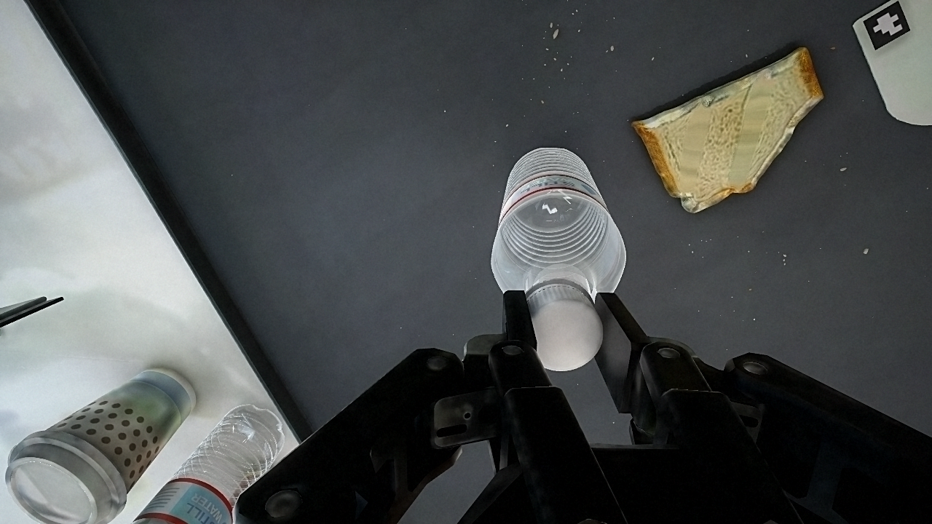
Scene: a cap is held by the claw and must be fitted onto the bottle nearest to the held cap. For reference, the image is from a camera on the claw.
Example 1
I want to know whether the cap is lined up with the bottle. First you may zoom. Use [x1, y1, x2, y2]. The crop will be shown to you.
[470, 240, 650, 420]
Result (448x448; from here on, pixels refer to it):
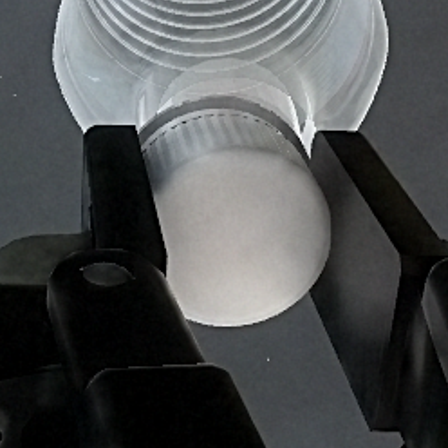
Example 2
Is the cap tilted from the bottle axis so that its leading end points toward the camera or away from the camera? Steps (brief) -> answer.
If it were straight, the cap would be seen about 28° from end-on
It's seen about 26° from end-on
Its back end leans 28 - 26 = 2° toward the camera, so its leading end points away from the camera
So: Away
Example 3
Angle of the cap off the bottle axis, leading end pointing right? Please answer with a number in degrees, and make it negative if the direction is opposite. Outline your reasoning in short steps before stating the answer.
Leading end at x=211, y=187
10 mm back along its center line: x=224, y=219
If it were straight, that would be at x=214, y=223
The difference has a component of 10.1 px right
At about 7.75 px/mm, that's 10.1 / 7.75 = 1.3 mm
Its back end leans asin(1.3 / 10) = 7° that way, so its leading end points left
So: -7
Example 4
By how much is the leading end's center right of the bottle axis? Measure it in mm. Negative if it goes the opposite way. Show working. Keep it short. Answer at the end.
Leading end at x=211, y=187, bottle at x=229, y=159
Gap along the axis ≈ 17.4 mm
Pushed straight on, it lands at x=207, y=133
Its miss has a component of 19.6 px left
Scale that way ≈ 6.69 px/mm
Offset = 19.6 / 6.69 = 2.9 mm
So: -2.9
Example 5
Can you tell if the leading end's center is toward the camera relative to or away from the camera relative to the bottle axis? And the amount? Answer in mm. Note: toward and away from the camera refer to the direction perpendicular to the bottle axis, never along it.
Toward, 4.6 mm
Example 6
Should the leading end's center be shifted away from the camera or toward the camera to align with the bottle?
Away
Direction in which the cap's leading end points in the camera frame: [0.00, -0.31, 0.95]
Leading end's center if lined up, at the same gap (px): x=236, y=215
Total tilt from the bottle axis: 8°
